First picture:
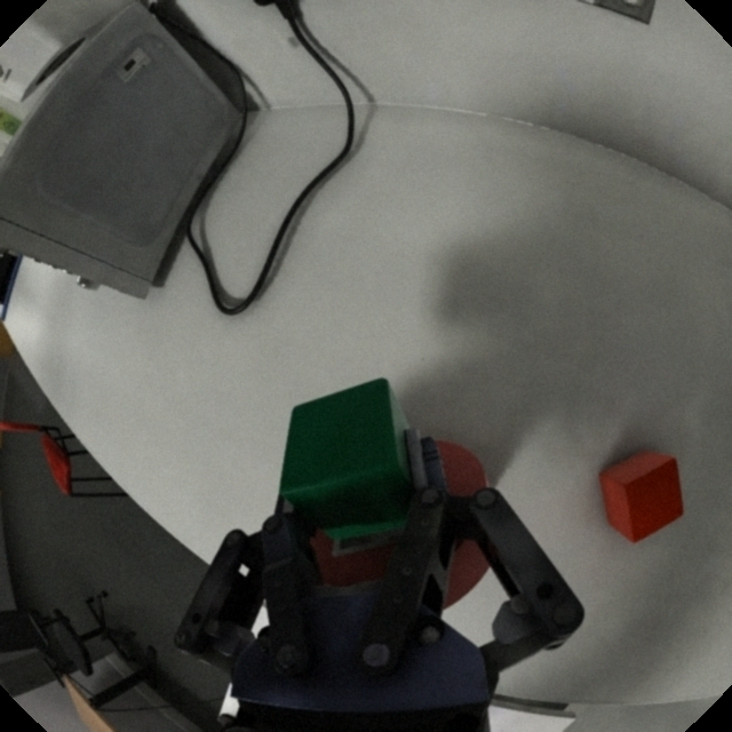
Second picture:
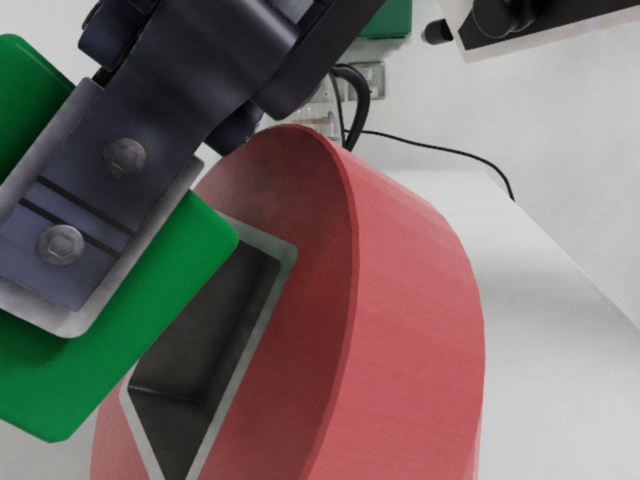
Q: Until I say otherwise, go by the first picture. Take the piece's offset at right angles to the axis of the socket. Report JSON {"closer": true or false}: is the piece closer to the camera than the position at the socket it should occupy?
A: {"closer": true}
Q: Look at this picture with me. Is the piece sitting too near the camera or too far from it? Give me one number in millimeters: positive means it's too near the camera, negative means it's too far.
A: +3.8 mm
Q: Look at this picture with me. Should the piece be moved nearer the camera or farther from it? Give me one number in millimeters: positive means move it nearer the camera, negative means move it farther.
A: -3.8 mm
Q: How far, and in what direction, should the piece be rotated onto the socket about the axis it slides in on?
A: 1.6 degrees counterclockwise
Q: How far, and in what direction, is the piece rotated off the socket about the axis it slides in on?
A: 1.6 degrees clockwise
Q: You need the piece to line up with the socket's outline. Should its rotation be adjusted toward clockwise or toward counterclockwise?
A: It should be adjusted toward counterclockwise.
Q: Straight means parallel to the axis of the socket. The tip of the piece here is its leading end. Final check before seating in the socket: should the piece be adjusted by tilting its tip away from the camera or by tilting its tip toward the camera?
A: It should be adjusted by tilting its tip 17.7° toward the camera.
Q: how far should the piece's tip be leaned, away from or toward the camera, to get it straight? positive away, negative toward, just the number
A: -17.7°
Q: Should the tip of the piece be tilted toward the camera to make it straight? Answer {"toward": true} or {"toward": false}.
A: {"toward": true}
